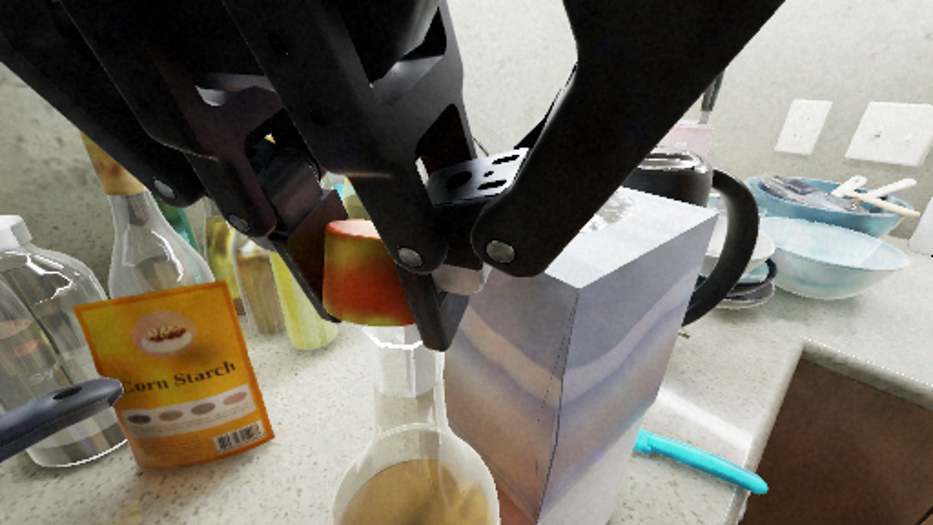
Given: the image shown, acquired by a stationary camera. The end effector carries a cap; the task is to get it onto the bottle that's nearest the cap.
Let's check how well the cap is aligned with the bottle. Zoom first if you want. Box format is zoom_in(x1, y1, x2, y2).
zoom_in(210, 200, 470, 460)
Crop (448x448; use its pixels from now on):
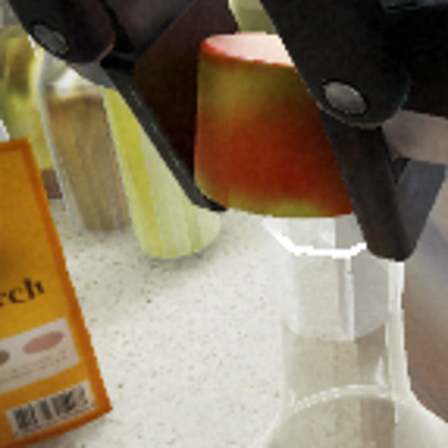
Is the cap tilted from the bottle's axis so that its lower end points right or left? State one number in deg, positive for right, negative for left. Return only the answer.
-9.4
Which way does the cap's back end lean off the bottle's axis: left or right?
right
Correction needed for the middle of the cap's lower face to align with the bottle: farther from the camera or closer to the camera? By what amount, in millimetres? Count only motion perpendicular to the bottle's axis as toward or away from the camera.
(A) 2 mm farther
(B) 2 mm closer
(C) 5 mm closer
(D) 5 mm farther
D
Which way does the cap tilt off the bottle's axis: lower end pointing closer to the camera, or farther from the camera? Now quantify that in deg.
13.6 degrees closer
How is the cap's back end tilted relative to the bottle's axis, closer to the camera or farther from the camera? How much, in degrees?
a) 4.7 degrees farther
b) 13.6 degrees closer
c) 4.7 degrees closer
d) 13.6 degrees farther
d
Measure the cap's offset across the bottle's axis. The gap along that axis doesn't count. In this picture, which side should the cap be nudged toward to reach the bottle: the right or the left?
It should be nudged toward the right.
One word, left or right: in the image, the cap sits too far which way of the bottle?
left
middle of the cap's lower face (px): (292, 185)
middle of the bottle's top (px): (335, 211)
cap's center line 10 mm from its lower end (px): (297, 126)
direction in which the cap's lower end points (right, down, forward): [-0.13, 0.97, 0.21]
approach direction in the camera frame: [-0.02, 0.89, 0.46]
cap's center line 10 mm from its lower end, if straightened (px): (287, 132)
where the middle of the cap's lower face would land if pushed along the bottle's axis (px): (296, 231)
